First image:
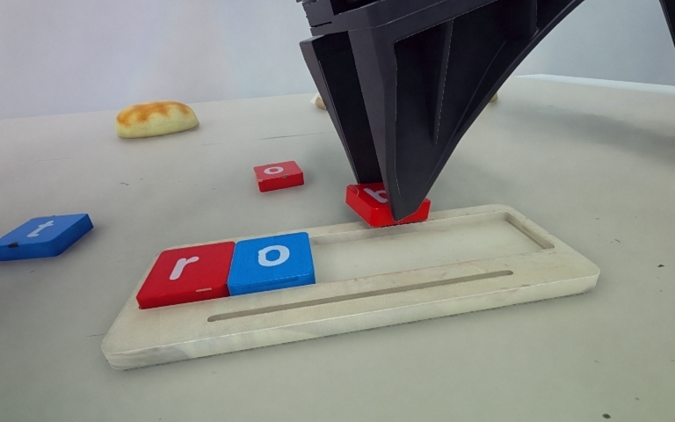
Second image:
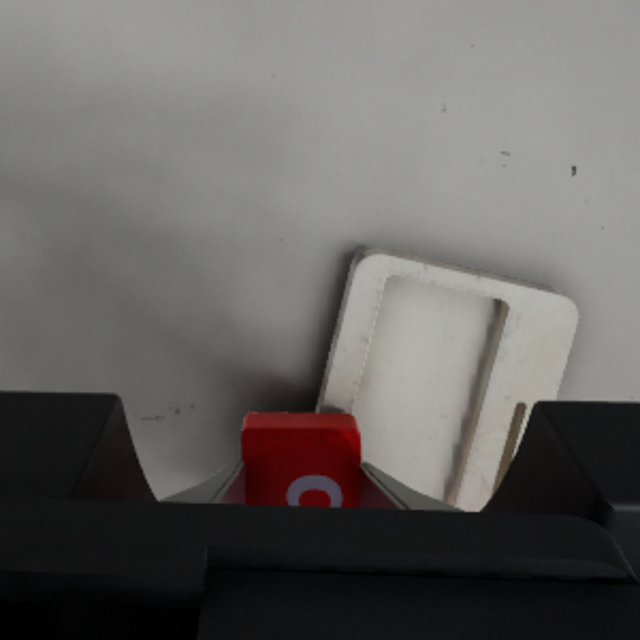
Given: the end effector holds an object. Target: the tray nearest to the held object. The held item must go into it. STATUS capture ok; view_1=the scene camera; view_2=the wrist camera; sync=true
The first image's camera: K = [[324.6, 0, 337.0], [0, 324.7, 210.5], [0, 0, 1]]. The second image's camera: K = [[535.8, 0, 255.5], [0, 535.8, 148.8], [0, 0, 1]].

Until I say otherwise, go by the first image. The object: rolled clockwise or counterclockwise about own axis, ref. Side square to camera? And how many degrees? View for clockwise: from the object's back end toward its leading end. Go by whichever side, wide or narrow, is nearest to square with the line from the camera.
counterclockwise, 33°

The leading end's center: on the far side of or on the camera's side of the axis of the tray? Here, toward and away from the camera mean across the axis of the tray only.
far side

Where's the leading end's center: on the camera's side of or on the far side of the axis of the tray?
far side

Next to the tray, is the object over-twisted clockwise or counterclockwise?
counterclockwise

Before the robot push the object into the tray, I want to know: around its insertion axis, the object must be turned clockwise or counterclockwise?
Clockwise

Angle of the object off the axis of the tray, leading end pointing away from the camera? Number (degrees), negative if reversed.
-4

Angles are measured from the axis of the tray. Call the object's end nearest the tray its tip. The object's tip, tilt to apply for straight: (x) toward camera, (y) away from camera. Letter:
y
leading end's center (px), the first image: [385, 210]
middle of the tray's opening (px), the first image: [419, 242]
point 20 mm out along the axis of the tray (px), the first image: [422, 201]
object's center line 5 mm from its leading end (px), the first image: [386, 200]
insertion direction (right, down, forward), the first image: [0.06, 0.89, 0.45]
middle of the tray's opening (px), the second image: [402, 461]
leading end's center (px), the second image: [301, 470]
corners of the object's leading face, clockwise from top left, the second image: [243, 411], [356, 412], [359, 530], [245, 528]
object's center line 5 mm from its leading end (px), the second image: [301, 480]
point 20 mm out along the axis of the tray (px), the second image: [420, 515]
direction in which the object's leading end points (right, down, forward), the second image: [0.06, 0.04, 1.00]
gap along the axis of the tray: 3.4 mm
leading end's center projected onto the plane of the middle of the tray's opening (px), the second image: [300, 462]
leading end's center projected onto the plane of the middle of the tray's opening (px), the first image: [385, 216]

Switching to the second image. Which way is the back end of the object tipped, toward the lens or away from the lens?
Toward the lens

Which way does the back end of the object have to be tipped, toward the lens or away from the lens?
Away from the lens

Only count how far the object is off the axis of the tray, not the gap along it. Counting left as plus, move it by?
-28.4 mm

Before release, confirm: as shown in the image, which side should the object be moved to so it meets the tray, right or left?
Right
